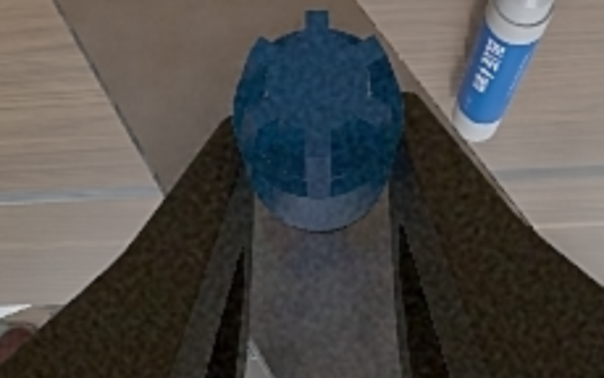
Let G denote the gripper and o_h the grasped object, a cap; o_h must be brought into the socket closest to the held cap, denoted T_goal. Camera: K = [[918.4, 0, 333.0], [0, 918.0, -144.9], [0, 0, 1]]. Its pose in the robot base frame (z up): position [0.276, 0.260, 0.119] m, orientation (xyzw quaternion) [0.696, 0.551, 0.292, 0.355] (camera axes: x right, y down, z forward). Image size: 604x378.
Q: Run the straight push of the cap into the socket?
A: Not yet. Swing the cap's back end 3 degrees to the far side, pivoting on its leading end. Move the cap 6.2 mm to the far side. Then push it straight in.

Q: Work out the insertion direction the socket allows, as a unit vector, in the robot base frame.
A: [0.97, -0.23, 0.00]

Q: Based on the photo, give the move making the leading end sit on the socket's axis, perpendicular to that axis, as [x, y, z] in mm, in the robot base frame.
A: [0.1, 0.2, -6.2]

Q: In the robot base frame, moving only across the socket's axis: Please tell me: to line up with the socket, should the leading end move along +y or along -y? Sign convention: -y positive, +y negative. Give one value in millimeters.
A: -0.2

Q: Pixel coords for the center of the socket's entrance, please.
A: (320, 164)

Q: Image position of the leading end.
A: (319, 155)

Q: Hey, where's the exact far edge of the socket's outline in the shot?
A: (320, 100)

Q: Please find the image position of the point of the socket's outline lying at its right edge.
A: (386, 164)

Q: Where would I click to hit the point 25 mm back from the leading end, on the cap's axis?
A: (317, 92)

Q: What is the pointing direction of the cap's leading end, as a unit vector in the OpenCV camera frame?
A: [-0.01, 0.53, 0.85]

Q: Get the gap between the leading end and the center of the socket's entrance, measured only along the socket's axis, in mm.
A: 24.4 mm

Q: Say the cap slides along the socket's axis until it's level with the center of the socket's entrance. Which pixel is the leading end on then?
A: (319, 207)

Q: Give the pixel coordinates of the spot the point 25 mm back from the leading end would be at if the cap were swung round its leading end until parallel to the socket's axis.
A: (319, 78)
